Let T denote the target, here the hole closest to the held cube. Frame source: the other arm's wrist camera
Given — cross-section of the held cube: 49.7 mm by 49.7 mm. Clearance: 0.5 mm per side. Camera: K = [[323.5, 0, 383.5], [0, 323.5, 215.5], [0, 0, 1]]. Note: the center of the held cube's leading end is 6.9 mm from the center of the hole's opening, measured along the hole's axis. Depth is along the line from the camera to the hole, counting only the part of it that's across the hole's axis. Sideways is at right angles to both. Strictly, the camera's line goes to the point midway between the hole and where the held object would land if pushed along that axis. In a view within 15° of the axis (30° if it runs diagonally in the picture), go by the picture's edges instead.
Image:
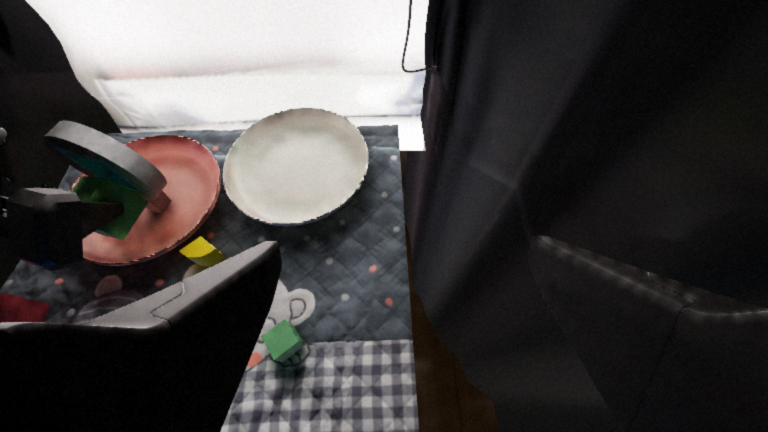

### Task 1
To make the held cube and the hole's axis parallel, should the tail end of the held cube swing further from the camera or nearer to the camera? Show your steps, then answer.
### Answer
If it were straight, the held cube would be seen about 78° from end-on
It's seen about 80° from end-on
Its tail end leans 80 - 78 = 2° further from the camera, so its leading end points nearer to the camera
Answer: nearer
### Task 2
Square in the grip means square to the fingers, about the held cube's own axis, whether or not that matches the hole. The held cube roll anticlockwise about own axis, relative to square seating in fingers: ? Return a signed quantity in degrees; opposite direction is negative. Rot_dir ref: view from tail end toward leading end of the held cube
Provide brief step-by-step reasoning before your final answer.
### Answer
Across its leading end, its midline runs from [93, 176] to [137, 200]
Square in the fingers, that would run from [95, 176] to [135, 199]
So it's rolled about 10° anticlockwise
Answer: 10
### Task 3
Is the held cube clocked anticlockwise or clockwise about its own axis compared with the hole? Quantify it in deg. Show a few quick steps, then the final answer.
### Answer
Across its leading end, its midline runs from [93, 176] to [137, 200]
Matched to the hole, that would run from [98, 177] to [132, 199]
So it's rolled about 20° anticlockwise
Answer: 20° anticlockwise
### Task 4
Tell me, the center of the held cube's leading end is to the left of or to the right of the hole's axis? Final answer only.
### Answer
right
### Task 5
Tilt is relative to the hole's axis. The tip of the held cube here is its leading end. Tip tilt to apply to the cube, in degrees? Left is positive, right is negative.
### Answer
-3°
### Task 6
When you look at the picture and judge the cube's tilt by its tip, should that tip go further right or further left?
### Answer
The tip should go further right.
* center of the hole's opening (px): [103, 172]
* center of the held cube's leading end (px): [116, 189]
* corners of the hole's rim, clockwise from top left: [64, 152], [104, 163], [138, 190], [102, 180]
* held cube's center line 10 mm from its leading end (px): [111, 196]
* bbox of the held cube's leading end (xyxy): [82, 175, 149, 201]
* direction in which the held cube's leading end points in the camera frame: [0.29, -0.87, 0.39]
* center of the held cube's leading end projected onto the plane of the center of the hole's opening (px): [120, 184]
